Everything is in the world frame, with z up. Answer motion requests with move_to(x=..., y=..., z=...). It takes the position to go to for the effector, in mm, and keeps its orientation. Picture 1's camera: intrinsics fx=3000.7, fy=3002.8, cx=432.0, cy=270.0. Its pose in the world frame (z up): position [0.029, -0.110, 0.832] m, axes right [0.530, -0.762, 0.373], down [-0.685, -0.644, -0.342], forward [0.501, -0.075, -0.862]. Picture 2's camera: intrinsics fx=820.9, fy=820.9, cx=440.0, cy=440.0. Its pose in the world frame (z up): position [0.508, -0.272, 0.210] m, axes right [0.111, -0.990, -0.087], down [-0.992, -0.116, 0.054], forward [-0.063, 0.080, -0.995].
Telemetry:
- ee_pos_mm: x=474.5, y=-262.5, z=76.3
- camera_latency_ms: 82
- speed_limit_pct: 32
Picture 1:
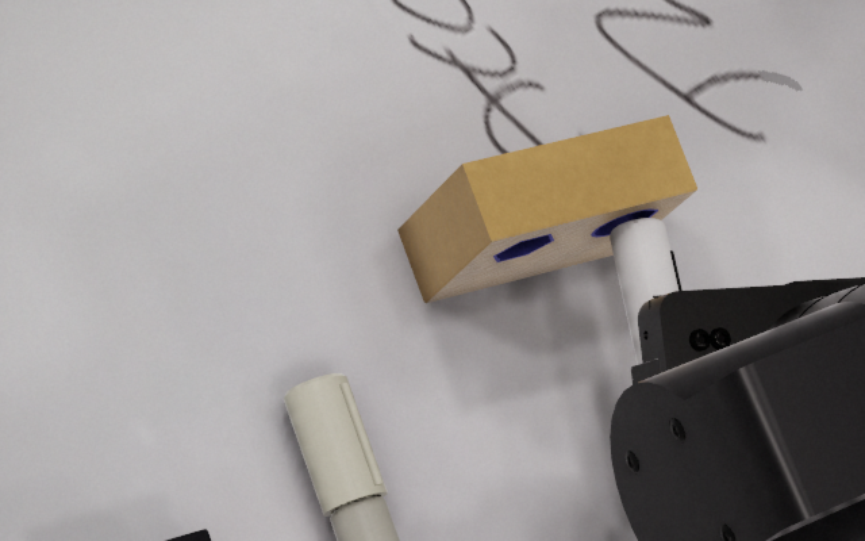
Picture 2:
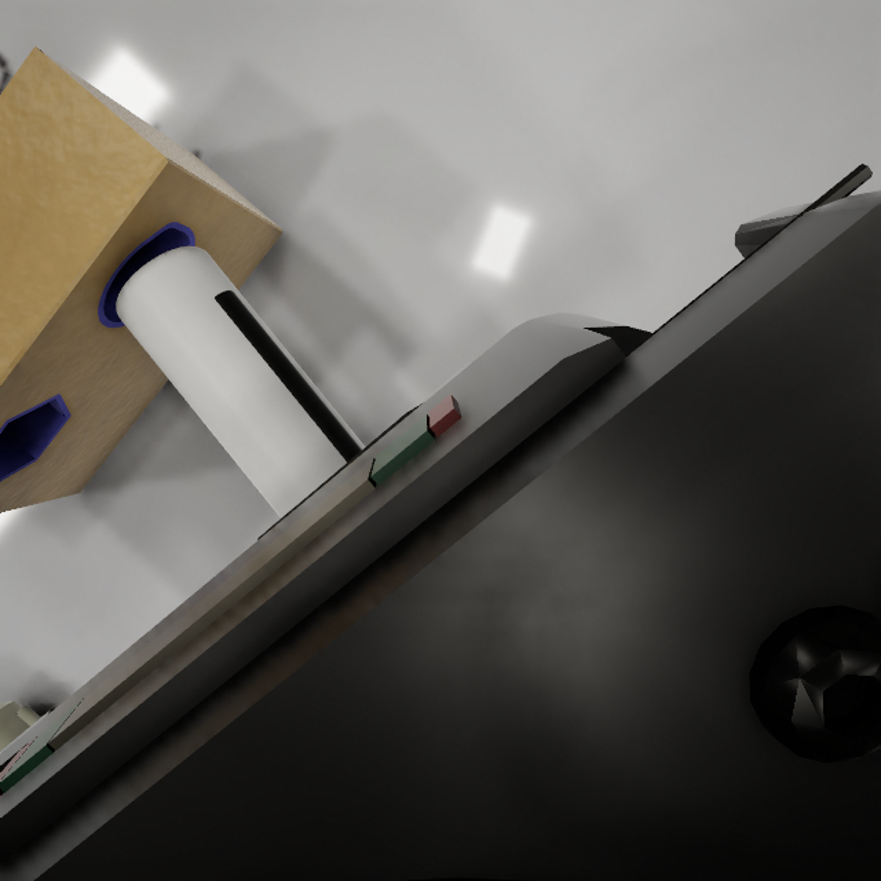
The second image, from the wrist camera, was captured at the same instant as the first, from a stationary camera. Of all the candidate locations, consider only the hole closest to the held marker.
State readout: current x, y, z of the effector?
x=474.5, y=-262.5, z=76.3
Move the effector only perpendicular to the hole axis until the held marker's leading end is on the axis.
move_to(x=473.5, y=-261.8, z=73.0)
